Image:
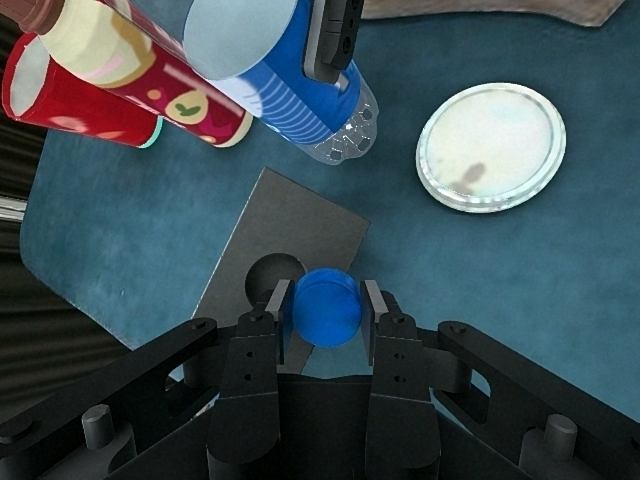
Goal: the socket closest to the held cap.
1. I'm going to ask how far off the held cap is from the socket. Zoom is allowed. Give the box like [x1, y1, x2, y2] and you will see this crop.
[190, 190, 420, 420]
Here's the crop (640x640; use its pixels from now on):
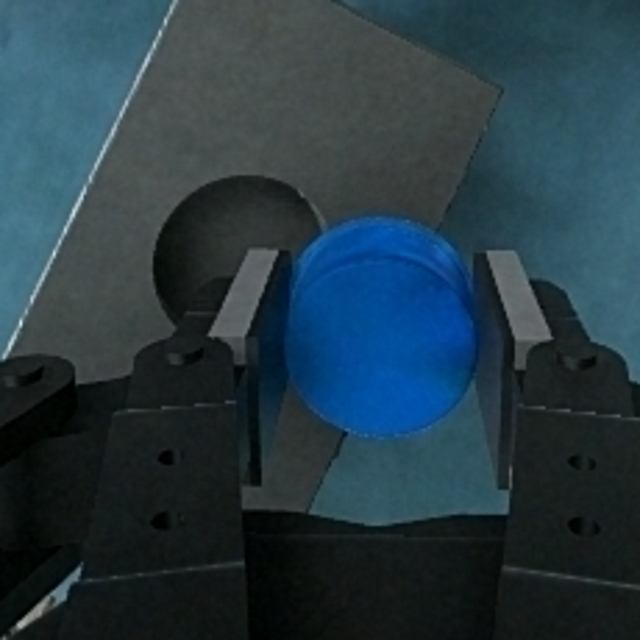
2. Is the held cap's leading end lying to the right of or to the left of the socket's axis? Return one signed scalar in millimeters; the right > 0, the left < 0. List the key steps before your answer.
Leading end at (381, 305), socket at (246, 265)
Gap along the axis ≈ 20.4 mm
Pushed straight in, it lands at (352, 278)
Its miss has a component of 106.3 px to the right
Scale that way ≈ 5.15 px/mm
Offset = 106.3 / 5.15 = 20.6 mm
Answer: 20.6
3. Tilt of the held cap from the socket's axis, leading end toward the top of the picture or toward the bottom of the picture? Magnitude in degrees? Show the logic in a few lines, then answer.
Leading end at (381, 305)
10 mm back along its center line: (381, 331)
If it were straight, that would be at (398, 321)
The difference has a component of 9.7 px toward the bottom of the picture
At about 6.05 px/mm, that's 9.7 / 6.05 = 1.6 mm
Its tail end leans asin(1.6 / 10) = 9° that way, so its leading end points toward the top of the picture
Answer: 9° up
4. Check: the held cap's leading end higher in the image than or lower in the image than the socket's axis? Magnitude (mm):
3.6 mm lower
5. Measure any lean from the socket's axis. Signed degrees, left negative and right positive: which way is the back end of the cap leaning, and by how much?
-16°
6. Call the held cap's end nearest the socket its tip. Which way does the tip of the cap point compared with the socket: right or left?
Right
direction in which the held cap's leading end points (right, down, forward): [0.02, -0.24, 0.97]
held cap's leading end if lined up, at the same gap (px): (262, 292)
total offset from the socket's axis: 21.0 mm
